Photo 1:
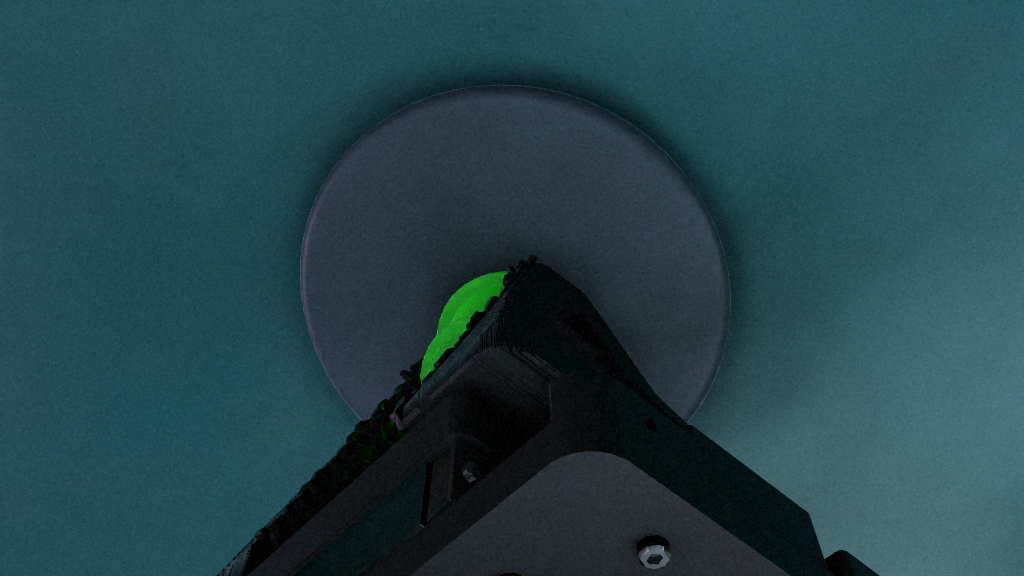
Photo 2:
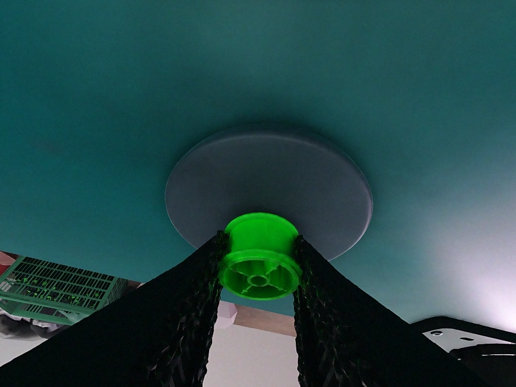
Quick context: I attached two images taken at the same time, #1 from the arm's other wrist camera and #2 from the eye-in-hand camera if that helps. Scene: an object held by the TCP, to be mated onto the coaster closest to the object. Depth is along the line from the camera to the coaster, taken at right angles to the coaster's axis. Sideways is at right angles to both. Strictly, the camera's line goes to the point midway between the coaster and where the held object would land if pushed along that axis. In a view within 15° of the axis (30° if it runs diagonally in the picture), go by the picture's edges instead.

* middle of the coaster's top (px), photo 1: x=504, y=312
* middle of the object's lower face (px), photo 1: x=515, y=337
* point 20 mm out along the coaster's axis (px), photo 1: x=486, y=349
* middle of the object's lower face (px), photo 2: x=261, y=237
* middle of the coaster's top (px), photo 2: x=264, y=227
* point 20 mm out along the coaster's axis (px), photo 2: x=262, y=264
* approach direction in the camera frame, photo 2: [0.08, -0.69, 0.72]
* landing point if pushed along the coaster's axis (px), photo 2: x=262, y=221
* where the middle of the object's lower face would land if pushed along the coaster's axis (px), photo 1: x=521, y=321
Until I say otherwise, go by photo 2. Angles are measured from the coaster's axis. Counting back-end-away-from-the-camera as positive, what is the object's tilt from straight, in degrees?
-5 degrees
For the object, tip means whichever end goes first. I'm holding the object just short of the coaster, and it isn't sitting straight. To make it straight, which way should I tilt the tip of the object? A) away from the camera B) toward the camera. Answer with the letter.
B
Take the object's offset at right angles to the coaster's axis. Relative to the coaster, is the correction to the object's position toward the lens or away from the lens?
Away from the lens
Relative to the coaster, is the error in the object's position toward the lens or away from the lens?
Toward the lens
